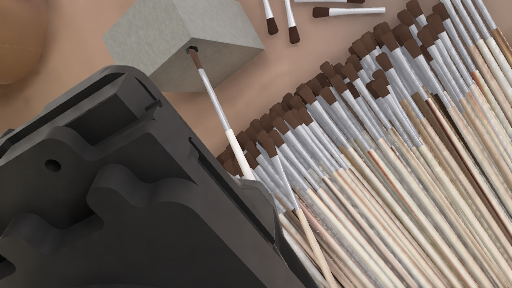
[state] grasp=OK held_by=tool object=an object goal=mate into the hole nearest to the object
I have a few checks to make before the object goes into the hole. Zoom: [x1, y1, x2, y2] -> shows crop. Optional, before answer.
[140, 0, 260, 120]
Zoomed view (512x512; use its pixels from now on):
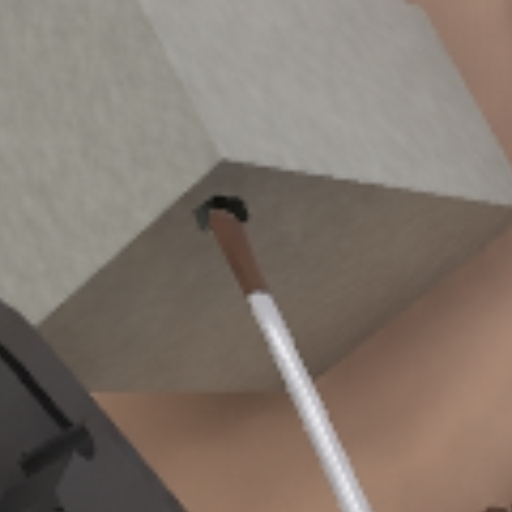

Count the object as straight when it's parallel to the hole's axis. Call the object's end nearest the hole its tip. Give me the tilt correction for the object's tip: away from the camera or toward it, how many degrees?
Away from the camera, 4°

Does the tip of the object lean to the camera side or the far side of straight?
It leans to the camera side, by 4°.

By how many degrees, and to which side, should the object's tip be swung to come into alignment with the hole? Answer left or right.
3 degrees, left

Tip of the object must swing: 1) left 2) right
1

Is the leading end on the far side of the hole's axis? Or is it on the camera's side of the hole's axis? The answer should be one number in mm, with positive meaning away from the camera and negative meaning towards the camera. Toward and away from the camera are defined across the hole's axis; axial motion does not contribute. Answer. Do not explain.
-10.0

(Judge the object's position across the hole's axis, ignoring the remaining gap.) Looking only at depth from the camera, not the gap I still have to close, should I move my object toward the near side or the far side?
Toward the far side.

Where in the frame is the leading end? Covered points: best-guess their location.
(222,214)

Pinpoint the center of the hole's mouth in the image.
(222,215)

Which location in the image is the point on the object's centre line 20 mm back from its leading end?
(297,380)

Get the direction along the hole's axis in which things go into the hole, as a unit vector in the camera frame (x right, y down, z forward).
[-0.47, -0.87, 0.15]

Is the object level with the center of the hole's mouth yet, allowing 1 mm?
no

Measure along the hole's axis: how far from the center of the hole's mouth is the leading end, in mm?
4.2 mm

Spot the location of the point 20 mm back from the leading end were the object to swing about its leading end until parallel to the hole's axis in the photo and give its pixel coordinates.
(305,372)

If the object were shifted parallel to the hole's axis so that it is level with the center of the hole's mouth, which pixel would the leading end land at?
(204,181)
